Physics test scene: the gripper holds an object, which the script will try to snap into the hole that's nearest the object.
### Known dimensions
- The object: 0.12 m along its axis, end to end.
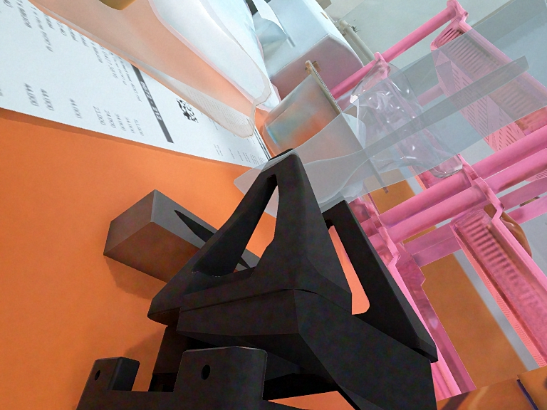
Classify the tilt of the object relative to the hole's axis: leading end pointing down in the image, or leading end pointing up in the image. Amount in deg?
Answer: 1 deg up

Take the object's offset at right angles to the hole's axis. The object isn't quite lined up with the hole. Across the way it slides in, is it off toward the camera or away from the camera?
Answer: away

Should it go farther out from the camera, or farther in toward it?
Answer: Farther in toward the camera, 19.3 mm.

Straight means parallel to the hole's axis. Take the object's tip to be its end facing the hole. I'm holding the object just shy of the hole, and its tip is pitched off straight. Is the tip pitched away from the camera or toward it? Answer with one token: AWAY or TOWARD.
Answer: AWAY

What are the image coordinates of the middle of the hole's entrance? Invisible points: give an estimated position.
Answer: (216, 242)

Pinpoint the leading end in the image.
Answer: (267, 210)

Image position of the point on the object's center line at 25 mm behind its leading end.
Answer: (308, 187)

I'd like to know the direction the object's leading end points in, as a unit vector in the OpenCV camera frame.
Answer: [-0.75, 0.43, 0.51]

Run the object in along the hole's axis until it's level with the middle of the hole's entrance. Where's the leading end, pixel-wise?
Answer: (233, 231)
